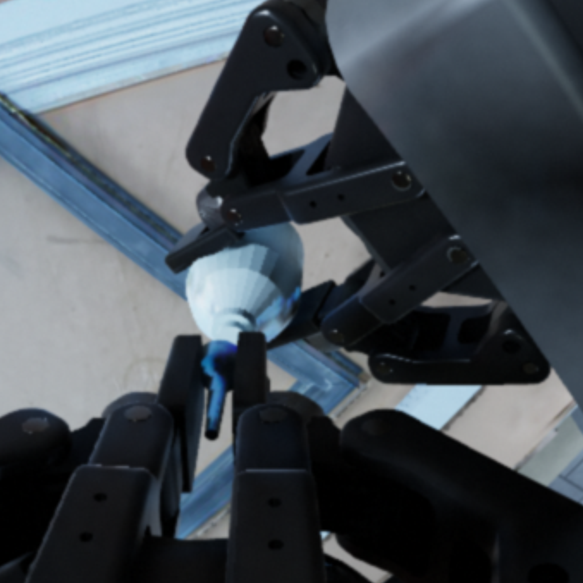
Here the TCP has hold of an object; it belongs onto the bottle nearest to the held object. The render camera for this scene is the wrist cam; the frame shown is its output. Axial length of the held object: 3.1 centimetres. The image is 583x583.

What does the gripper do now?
Swing the object's tail end 3 degrees away from the viewer, pivoting on its leading end. Move the object 1.6 mm to the right and 8.6 mm away from the viewer. Then push it straight on.
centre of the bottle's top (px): (231, 339)
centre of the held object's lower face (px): (220, 362)
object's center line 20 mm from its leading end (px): (214, 404)
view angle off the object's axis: 29 degrees
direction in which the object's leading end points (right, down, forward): [0.04, -0.19, 0.98]
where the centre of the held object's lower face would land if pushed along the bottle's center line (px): (231, 313)
